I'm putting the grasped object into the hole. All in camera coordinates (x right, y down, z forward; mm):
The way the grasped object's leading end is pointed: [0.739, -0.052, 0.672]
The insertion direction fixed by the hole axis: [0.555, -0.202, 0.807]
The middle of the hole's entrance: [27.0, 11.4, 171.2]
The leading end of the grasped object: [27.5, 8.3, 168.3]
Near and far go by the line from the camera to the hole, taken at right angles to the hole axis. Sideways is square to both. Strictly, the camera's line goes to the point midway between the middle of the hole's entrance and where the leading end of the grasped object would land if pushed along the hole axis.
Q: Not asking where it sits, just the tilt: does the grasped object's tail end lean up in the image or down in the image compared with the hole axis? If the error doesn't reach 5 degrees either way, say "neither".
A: up
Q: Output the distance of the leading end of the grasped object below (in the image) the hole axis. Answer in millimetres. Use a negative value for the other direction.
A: -2.0
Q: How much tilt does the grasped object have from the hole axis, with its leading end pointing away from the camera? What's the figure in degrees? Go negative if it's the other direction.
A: -8
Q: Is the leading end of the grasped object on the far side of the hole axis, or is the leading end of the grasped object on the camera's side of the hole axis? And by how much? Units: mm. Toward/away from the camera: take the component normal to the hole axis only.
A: 3.5 mm to the camera's side
